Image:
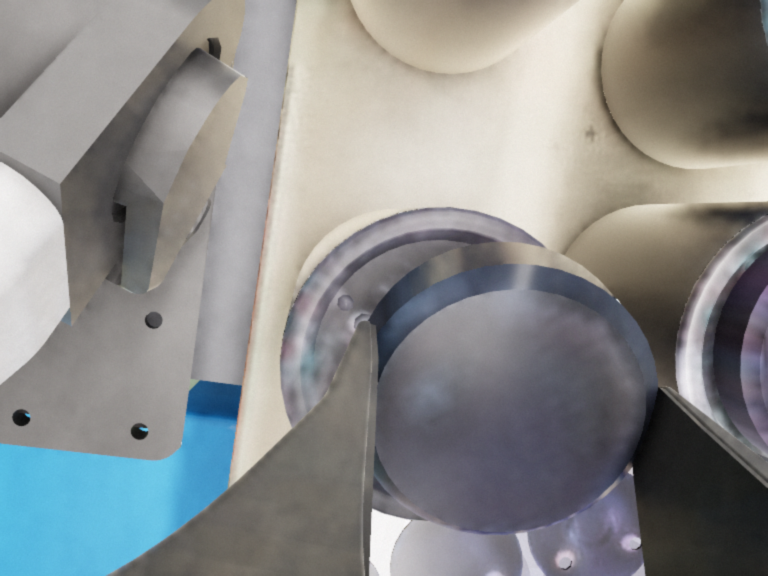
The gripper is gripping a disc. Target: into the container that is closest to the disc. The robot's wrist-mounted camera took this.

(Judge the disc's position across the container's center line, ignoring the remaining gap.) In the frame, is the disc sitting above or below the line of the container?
Above

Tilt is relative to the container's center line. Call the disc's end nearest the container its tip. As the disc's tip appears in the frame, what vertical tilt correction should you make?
Tip tilted down

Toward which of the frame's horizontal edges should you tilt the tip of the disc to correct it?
Toward the bottom edge

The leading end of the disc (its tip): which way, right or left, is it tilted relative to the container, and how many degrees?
Right, 4°

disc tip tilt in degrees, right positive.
4
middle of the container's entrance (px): [442, 369]
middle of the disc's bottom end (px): [493, 375]
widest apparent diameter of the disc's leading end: 279 px
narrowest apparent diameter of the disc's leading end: 248 px
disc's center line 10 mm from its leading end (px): [501, 398]
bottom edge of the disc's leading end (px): [486, 493]
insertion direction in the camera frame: [-0.10, -0.11, 0.99]
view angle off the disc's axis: 28°
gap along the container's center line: 11.0 mm
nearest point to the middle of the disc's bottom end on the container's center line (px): [451, 380]
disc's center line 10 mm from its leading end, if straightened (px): [506, 387]
